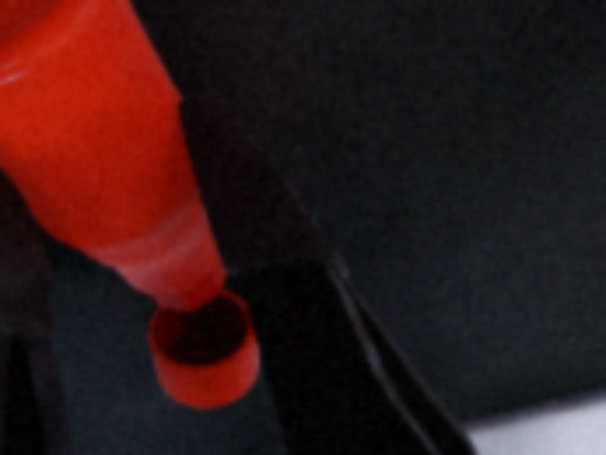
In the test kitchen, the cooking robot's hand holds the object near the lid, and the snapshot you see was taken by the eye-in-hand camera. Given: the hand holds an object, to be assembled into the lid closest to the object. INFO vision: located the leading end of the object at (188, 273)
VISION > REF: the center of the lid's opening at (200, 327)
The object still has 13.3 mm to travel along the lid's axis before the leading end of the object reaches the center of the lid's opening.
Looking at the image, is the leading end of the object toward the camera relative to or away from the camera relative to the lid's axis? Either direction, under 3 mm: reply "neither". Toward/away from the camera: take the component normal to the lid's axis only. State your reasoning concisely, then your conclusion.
Leading end at (188, 273), lid at (200, 327)
Gap along the axis ≈ 13.3 mm
Pushed straight in, it lands at (197, 321)
Its miss has a component of 6.0 px away from the camera
Scale that way ≈ 4.09 px/mm
Offset = 6.0 / 4.09 = 1.5 mm
Final answer: neither
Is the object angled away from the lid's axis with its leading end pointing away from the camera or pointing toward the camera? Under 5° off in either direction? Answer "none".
Away
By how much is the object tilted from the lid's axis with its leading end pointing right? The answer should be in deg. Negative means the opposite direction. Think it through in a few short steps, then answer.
Leading end at (188, 273)
50 mm back along its center line: (69, 95)
If it were straight, that would be at (145, 39)
The difference has a component of 83.2 px left
At about 6.91 px/mm, that's 83.2 / 6.91 = 12.0 mm
Its tail end leans asin(12.0 / 50) = 14° that way, so its leading end points right
Final answer: +14
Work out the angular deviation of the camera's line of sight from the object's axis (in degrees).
37°
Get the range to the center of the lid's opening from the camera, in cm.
17.0 cm
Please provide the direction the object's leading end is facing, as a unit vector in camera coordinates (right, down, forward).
[0.37, 0.61, 0.70]
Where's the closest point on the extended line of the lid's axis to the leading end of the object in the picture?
(192, 279)
